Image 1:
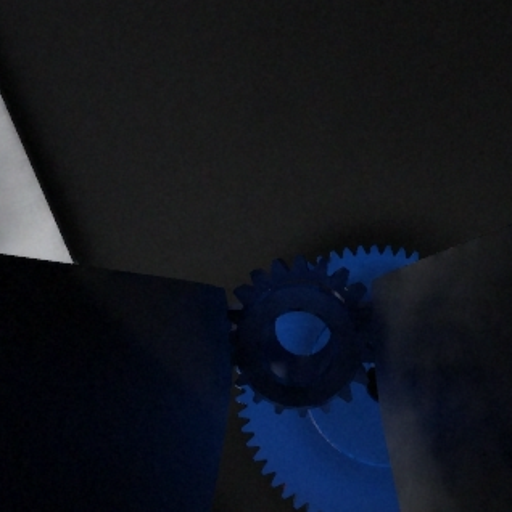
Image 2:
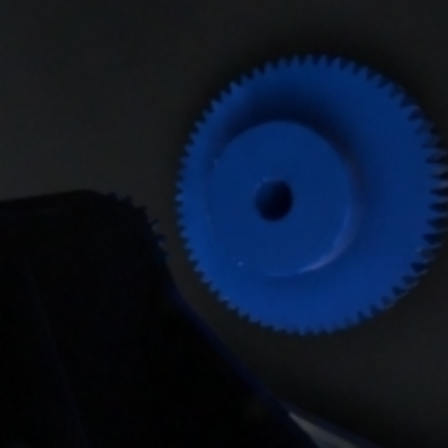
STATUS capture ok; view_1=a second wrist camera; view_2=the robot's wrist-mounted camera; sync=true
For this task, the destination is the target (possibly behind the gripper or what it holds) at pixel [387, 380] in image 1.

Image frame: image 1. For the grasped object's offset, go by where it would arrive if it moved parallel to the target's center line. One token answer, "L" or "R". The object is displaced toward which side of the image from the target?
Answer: L
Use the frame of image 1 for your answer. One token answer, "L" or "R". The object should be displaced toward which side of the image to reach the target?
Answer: R
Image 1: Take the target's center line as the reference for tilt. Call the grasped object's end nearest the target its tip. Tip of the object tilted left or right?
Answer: Right
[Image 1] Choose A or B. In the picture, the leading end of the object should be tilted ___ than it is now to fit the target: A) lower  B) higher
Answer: A
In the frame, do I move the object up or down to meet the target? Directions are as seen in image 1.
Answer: down
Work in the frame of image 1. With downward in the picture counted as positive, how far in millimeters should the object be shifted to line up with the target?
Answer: +6.4 mm
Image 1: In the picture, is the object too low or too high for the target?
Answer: It's too high in the picture.
